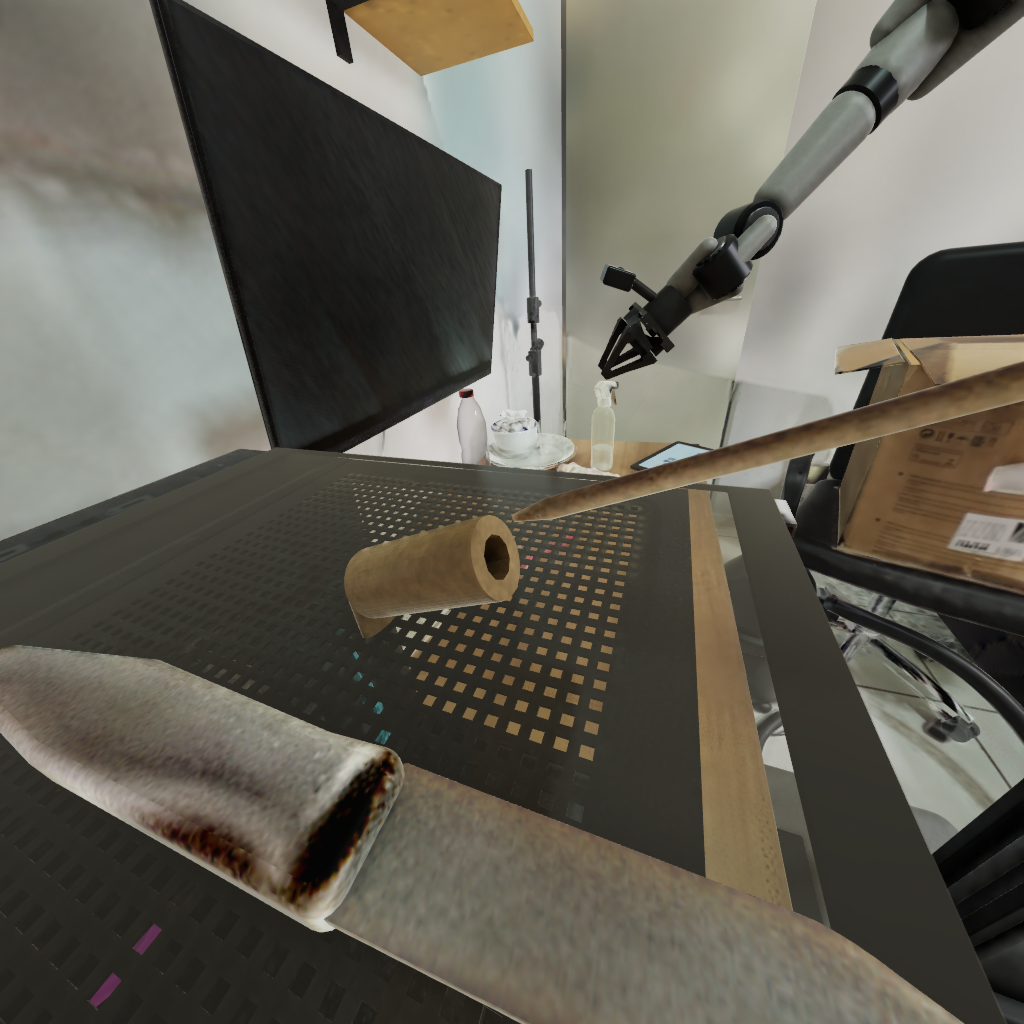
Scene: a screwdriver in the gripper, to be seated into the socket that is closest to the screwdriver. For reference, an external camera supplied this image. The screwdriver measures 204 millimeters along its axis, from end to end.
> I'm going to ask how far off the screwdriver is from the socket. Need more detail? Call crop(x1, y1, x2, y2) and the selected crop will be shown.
crop(400, 380, 670, 650)
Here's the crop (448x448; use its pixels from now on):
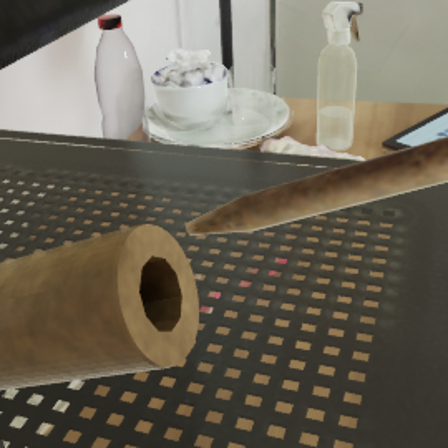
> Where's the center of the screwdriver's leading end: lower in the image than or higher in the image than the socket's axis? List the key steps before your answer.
Leading end at (189, 228), socket at (161, 293)
Gap along the axis ≈ 8.5 mm
Pushed straight in, it lands at (132, 243)
Its miss has a component of 55.3 px toward the top of the picture
Scale that way ≈ 7.78 px/mm
Offset = 55.3 / 7.78 = 7.1 mm
So: Higher
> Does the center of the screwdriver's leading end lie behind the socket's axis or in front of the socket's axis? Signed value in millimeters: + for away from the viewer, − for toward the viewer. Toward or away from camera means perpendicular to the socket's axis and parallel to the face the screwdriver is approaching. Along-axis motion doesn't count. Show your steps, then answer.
Leading end at (189, 228), socket at (161, 293)
Gap along the axis ≈ 8.5 mm
Pushed straight in, it lands at (132, 243)
Its miss has a component of 17.8 px toward the viewer
Scale that way ≈ 4.33 px/mm
Offset = 17.8 / 4.33 = 4.1 mm
So: -4.1
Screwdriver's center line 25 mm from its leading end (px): (399, 173)
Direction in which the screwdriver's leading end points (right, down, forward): [-0.84, 0.23, 0.50]
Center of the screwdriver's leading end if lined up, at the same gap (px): (218, 282)
